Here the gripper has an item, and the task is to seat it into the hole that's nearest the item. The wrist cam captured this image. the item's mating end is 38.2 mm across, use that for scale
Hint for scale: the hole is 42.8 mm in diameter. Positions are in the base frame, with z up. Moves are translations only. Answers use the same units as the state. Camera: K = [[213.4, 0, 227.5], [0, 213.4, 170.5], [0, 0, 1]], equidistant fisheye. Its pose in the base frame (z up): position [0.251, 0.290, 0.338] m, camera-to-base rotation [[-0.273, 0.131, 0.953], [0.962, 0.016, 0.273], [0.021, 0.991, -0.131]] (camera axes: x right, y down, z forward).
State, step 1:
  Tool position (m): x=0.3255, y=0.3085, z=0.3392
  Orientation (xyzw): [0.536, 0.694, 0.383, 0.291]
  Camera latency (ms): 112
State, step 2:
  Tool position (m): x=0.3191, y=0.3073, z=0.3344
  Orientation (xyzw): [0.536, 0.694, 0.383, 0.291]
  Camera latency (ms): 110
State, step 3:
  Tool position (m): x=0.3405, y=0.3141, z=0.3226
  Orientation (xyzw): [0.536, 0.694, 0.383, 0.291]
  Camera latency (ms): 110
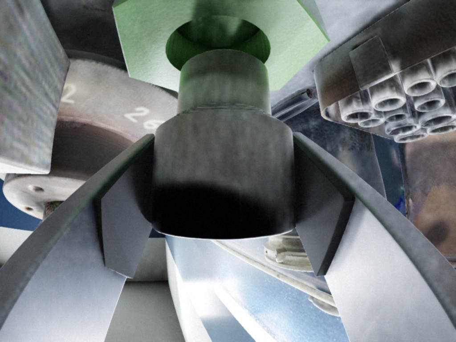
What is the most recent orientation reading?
[0.536, 0.694, 0.383, 0.291]

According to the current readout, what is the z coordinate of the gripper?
0.3226 m

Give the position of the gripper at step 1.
x=0.3255, y=0.3085, z=0.3392
